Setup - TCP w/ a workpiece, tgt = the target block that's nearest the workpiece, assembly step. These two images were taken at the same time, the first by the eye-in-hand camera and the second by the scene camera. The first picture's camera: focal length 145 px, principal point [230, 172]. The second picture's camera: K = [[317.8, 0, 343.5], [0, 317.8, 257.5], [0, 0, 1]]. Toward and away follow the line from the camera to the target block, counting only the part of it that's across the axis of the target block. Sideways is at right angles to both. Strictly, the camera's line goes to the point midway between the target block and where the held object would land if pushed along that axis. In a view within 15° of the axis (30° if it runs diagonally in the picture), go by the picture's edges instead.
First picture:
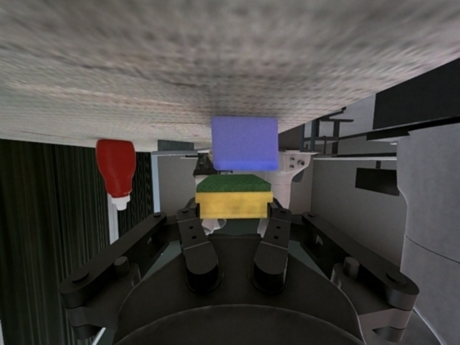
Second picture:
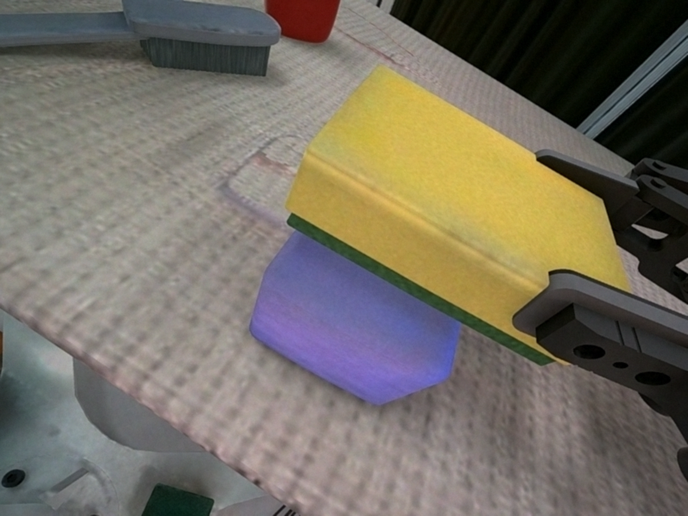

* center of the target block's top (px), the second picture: [388, 257]
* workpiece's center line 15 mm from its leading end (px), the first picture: [232, 190]
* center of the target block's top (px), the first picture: [243, 169]

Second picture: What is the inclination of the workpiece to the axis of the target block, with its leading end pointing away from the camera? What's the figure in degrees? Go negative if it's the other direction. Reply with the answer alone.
1

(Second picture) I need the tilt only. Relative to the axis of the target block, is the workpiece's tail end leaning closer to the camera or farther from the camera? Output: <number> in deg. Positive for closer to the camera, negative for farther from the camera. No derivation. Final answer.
1

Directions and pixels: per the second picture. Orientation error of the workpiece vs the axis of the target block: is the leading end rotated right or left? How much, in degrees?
1 deg left

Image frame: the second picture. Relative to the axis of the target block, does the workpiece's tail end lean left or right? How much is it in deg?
1 deg right
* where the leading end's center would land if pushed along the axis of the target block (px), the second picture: [418, 247]
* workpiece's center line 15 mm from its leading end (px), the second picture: [456, 205]
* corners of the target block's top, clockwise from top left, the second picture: [345, 169], [474, 246], [450, 384], [262, 272]

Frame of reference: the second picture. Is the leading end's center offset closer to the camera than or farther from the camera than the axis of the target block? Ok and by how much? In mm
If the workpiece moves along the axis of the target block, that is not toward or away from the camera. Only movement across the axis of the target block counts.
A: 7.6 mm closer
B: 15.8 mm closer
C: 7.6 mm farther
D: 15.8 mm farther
D

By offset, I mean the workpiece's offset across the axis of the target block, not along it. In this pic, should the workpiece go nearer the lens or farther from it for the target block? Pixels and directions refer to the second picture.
Nearer

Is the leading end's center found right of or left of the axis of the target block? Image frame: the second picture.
right

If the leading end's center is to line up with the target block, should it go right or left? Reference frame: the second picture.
left
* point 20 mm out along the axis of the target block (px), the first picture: [242, 184]
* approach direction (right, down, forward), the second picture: [-0.34, 0.56, 0.75]
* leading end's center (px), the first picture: [232, 177]
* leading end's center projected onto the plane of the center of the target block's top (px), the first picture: [232, 169]
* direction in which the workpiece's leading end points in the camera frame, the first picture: [-0.01, -1.00, -0.08]

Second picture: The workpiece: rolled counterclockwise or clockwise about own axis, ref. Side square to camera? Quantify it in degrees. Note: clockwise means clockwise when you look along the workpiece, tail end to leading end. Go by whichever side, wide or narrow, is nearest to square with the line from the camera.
17 deg counterclockwise
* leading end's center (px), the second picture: [432, 231]
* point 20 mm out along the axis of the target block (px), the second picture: [415, 223]

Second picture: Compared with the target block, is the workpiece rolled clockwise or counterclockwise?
counterclockwise

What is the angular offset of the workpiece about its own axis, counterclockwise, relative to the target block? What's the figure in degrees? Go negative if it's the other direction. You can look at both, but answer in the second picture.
2

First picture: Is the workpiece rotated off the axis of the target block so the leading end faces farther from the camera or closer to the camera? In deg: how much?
0 deg
